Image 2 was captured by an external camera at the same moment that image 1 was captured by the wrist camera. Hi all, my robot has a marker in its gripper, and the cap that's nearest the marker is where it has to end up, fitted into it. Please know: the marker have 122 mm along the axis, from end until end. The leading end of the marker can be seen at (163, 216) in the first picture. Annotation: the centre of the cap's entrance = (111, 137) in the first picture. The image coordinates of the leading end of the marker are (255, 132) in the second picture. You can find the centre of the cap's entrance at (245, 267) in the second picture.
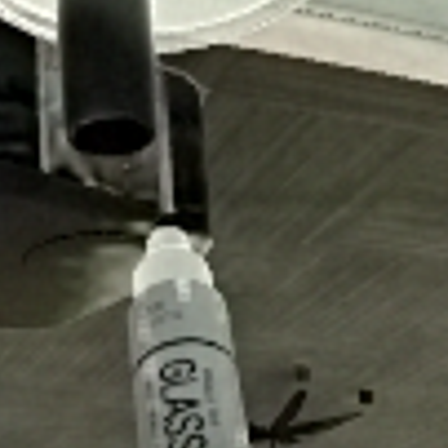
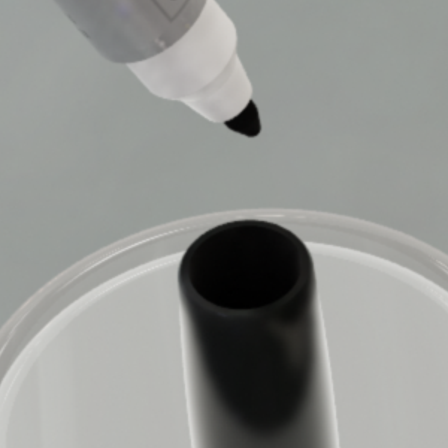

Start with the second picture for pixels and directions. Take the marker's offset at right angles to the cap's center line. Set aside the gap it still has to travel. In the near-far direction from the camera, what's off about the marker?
It's too far from the camera.
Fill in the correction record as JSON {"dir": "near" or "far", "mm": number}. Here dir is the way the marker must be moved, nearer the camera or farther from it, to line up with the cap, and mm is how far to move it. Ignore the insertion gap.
{"dir": "near", "mm": 8.4}
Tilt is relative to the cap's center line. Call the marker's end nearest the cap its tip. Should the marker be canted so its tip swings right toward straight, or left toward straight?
Left
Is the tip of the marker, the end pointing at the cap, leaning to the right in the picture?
Yes
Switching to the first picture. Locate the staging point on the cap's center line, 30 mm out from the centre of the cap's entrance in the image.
(119, 299)
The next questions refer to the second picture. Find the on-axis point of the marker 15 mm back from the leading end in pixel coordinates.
(191, 56)
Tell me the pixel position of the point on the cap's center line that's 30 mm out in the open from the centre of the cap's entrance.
(224, 90)
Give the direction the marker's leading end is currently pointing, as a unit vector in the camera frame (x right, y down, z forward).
[0.47, 0.57, 0.67]
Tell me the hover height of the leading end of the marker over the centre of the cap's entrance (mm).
13.9
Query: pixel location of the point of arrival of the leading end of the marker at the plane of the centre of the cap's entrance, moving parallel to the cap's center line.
(264, 213)
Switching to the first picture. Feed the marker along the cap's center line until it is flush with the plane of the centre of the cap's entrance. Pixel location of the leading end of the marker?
(158, 144)
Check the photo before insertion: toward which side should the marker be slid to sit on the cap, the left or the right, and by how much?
The left, 8.1 mm
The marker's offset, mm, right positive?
8.1 mm
